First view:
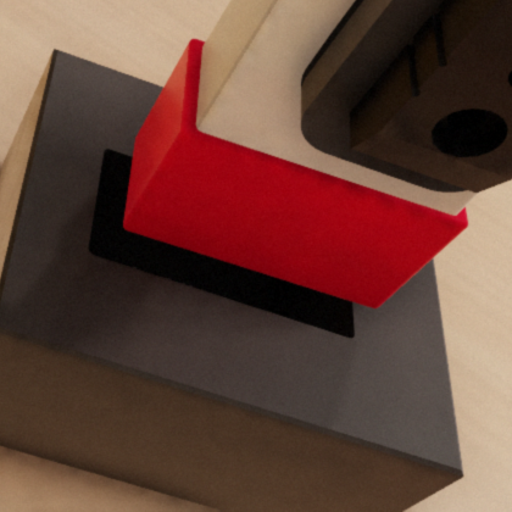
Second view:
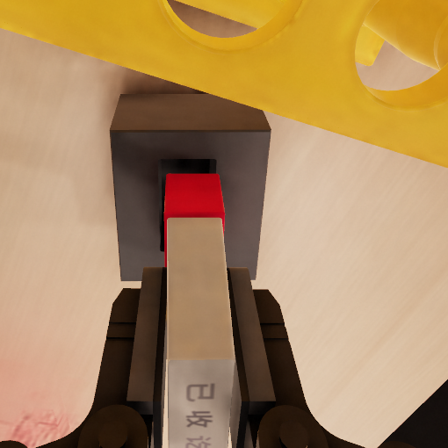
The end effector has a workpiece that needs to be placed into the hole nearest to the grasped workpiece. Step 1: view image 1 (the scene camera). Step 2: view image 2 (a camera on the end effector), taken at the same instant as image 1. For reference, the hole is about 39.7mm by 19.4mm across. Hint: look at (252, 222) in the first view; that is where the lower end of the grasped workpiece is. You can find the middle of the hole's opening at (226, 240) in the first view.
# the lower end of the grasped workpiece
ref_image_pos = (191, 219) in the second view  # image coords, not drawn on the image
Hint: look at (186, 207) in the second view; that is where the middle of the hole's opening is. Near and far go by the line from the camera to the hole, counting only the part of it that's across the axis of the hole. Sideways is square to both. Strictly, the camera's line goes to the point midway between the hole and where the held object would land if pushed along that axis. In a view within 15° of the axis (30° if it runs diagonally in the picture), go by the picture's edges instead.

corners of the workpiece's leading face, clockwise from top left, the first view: (134, 137), (369, 214), (377, 311), (120, 230)
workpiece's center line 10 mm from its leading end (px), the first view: (285, 180)
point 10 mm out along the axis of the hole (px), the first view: (258, 201)
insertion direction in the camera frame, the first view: [-0.31, 0.60, 0.74]
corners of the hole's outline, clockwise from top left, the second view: (158, 159), (216, 158), (212, 251), (160, 251)
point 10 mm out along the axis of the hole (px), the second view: (187, 226)
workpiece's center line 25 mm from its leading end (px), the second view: (193, 274)
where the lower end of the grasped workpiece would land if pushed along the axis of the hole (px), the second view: (191, 212)
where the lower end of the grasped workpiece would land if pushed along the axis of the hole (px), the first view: (240, 236)
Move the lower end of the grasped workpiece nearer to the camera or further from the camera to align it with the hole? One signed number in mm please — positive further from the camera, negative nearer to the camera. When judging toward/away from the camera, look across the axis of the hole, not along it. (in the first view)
-2.5
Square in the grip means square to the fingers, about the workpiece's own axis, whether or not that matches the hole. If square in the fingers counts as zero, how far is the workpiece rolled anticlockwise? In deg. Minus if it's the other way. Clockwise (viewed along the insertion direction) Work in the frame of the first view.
1
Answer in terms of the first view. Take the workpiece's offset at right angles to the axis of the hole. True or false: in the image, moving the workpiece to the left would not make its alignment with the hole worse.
True
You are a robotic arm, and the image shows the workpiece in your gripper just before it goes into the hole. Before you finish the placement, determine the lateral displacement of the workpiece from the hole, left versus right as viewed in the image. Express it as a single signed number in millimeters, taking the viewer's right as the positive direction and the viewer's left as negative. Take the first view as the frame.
+1.2 mm
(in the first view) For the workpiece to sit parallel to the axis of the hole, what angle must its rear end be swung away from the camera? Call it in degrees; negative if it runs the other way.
1
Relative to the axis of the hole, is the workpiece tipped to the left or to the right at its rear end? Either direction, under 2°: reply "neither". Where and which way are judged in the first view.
neither
